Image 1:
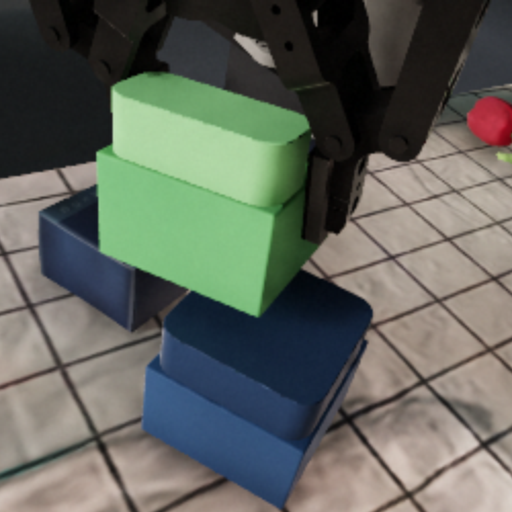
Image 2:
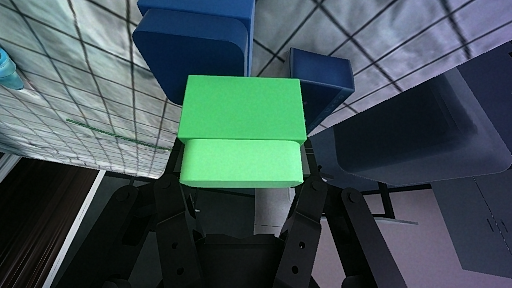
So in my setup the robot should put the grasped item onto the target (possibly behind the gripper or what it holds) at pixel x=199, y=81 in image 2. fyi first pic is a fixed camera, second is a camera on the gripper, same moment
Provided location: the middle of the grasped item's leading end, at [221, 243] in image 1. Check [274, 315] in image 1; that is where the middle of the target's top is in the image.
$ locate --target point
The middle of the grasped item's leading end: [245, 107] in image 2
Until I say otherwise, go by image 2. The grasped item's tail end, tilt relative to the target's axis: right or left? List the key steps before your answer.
Leading end at [245, 107]
50 mm back along its center line: [243, 176]
If it were straight, that would be at [236, 174]
The difference has a component of 8.0 px right
At about 1.6 px/mm, that's 8.0 / 1.6 = 5.0 mm
Its tail end leans asin(5.0 / 50) = 6° that way, so its leading end points left
Answer: Right

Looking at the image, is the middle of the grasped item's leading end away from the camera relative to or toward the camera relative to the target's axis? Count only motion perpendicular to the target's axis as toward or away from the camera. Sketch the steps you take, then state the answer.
Image 2: leading end at [245, 107], target at [199, 81]
Image 1: leading end at [221, 243], target at [274, 315]
Let g be the gap along the axis, d the offset away from image 2's camera, and s the offset to the right in image 2
s ≈ 34.0 mm
In image 2 it looks 5.1 mm out along the axis: 0.75 g + 0.65 d - 0.12 s = 5.1
In image 1 it looks -25.7 mm across the axis (right is positive): 0.51 d - 0.86 s = -25.7
Solving: g = 6.2 mm, d = 6.9 mm
Answer: Away
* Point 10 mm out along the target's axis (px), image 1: [279, 294]
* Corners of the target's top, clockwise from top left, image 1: [151, 327], [242, 238], [381, 305], [316, 415]
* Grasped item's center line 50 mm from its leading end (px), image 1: [235, 113]
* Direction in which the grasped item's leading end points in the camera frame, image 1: [-0.14, 0.79, 0.59]
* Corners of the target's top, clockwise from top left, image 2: [123, 26], [245, 42], [244, 113], [171, 105]
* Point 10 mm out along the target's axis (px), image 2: [195, 92]
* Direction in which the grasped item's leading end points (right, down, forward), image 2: [0.00, -0.93, 0.36]
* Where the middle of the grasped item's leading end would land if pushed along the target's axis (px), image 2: [246, 101]
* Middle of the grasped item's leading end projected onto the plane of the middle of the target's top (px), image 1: [219, 256]
